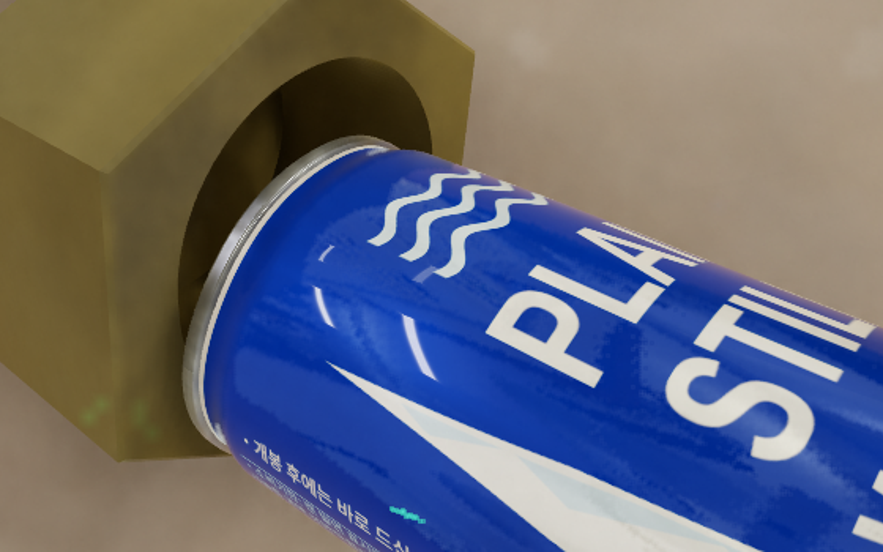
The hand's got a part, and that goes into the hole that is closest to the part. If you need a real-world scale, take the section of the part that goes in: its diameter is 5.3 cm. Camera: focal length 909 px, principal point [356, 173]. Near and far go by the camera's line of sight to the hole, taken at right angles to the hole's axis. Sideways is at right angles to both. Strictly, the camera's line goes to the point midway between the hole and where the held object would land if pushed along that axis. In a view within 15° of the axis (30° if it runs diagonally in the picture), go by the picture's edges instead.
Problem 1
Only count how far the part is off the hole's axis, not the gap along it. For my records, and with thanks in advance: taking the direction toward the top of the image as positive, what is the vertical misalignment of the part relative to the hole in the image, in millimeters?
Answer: -9 mm
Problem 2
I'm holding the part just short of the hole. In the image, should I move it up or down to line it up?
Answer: up
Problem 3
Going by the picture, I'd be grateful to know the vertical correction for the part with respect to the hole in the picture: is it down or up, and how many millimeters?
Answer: Up, 9 mm
